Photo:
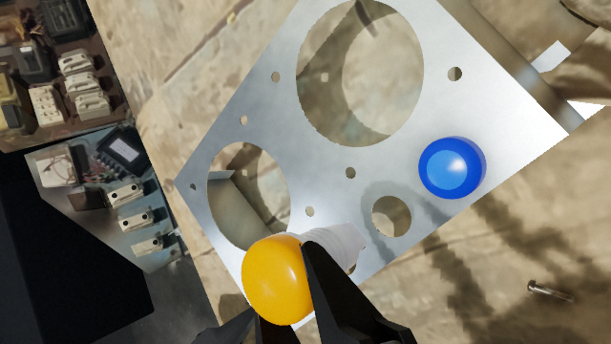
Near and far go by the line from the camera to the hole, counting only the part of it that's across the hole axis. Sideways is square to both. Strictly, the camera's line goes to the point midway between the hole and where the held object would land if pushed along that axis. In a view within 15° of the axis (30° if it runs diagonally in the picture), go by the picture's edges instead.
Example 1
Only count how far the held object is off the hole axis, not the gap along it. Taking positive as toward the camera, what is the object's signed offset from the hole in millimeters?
+5 mm
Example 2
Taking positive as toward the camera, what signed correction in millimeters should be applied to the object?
-5 mm
